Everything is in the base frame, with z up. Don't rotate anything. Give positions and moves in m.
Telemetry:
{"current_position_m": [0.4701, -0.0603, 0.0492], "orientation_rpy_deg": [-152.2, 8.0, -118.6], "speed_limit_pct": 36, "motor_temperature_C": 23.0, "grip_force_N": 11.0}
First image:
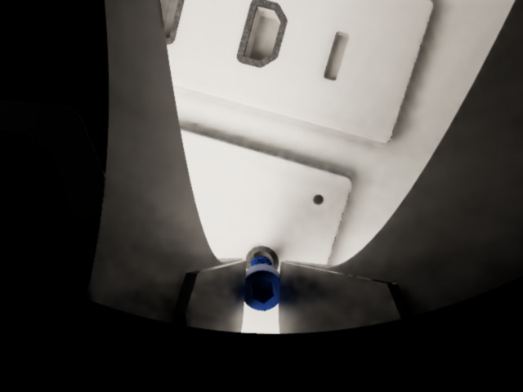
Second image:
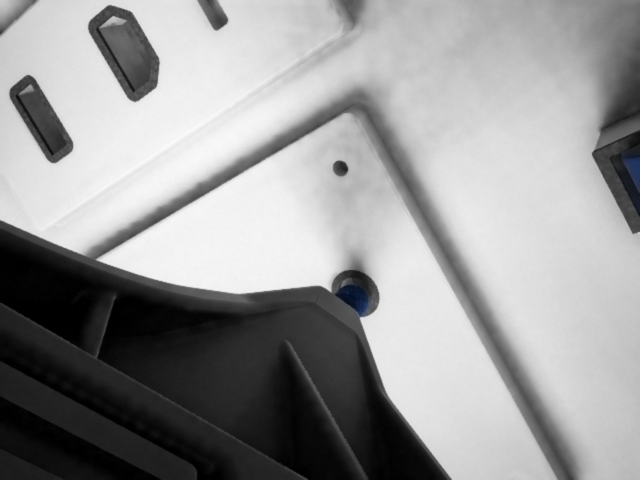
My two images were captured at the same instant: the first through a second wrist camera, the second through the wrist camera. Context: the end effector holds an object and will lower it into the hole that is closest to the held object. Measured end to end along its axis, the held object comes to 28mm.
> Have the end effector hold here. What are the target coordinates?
[0.4701, -0.0603, 0.0492]
